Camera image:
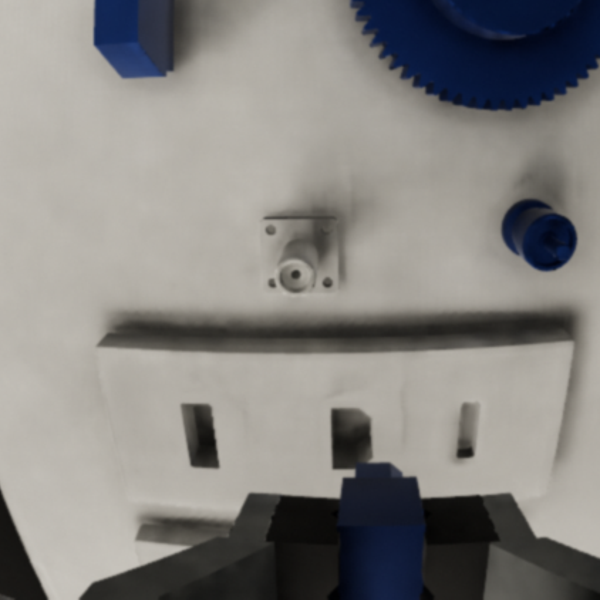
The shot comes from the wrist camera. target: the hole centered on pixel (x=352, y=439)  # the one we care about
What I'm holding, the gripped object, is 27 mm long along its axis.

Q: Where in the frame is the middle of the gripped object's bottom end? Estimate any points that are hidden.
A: x=378, y=502
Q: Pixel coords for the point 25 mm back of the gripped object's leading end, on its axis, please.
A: x=380, y=580
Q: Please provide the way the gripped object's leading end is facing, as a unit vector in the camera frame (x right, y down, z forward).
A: [0.03, 0.07, 1.00]
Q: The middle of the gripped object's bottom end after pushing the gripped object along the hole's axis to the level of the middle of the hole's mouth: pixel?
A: x=368, y=404
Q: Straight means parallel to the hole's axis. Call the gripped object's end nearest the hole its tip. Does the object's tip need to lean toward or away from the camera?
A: It needs to lean toward the camera.
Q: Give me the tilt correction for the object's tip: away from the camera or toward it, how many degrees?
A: Toward the camera, 14°
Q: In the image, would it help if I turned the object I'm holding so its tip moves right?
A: No
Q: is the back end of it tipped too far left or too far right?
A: left
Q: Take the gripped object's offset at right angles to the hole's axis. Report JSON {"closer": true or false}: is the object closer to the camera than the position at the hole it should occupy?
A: {"closer": true}
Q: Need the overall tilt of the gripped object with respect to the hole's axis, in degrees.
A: 14 degrees
